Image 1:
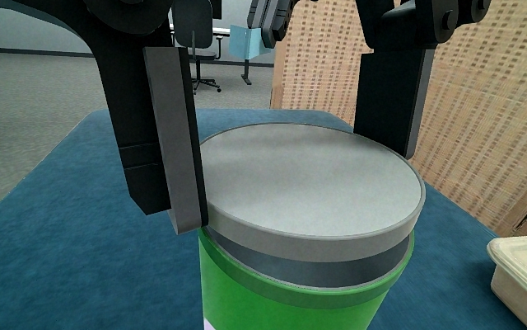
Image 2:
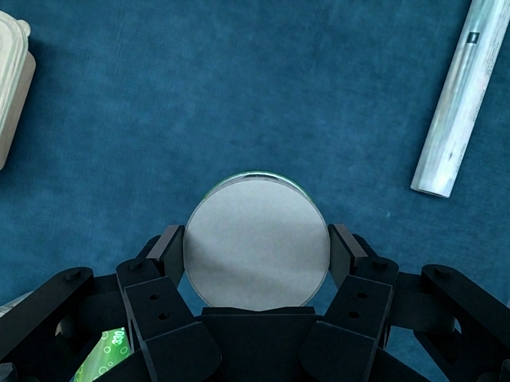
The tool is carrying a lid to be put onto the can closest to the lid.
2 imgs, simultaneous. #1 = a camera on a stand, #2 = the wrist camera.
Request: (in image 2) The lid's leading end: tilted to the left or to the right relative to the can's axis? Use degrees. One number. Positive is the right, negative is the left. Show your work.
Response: Leading end at [256, 247]
10 mm back along its center line: [256, 254]
If it were straight, that would be at [256, 253]
The difference has a component of 0.5 px to the right
At about 2.19 px/mm, that's 0.5 / 2.19 = 0.2 mm
Its rear end leans asin(0.2 / 10) = 1° that way, so its leading end points to the left
Final answer: -1
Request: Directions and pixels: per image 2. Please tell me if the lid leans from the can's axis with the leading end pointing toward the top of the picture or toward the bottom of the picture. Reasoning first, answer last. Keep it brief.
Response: Leading end at [256, 247]
10 mm back along its center line: [256, 254]
If it were straight, that would be at [256, 253]
The difference has a component of 1.3 px toward the bottom of the picture
At about 2.16 px/mm, that's 1.3 / 2.16 = 0.6 mm
Its rear end leans asin(0.6 / 10) = 3° that way, so its leading end points toward the top of the picture
Final answer: Up
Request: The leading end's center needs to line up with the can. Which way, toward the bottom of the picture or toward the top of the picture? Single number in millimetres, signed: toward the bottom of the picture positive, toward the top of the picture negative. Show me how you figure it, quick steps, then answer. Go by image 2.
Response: Leading end at [256, 247], can at [256, 238]
Gap along the axis ≈ 5.1 mm
Pushed straight on, it lands at [256, 245]
Its miss has a component of 7.2 px toward the bottom of the picture
Scale that way ≈ 1.96 px/mm
Offset = 7.2 / 1.96 = 3.7 mm
Final answer: -3.7
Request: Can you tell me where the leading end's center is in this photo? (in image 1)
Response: [297, 176]
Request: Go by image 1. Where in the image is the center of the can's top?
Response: [301, 195]
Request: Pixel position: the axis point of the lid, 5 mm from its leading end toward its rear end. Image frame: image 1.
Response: [299, 162]
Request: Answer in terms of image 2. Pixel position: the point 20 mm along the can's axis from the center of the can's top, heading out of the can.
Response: [256, 247]
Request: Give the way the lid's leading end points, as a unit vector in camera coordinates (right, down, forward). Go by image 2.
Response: [0.00, -0.12, 0.99]
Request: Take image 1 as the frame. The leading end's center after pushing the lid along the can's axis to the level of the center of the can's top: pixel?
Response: [295, 188]
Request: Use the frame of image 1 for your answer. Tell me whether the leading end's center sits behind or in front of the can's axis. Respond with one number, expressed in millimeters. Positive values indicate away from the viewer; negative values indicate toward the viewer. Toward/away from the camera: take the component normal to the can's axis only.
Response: 2.8
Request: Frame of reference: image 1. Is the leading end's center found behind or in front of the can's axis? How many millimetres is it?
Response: 2.8 mm behind
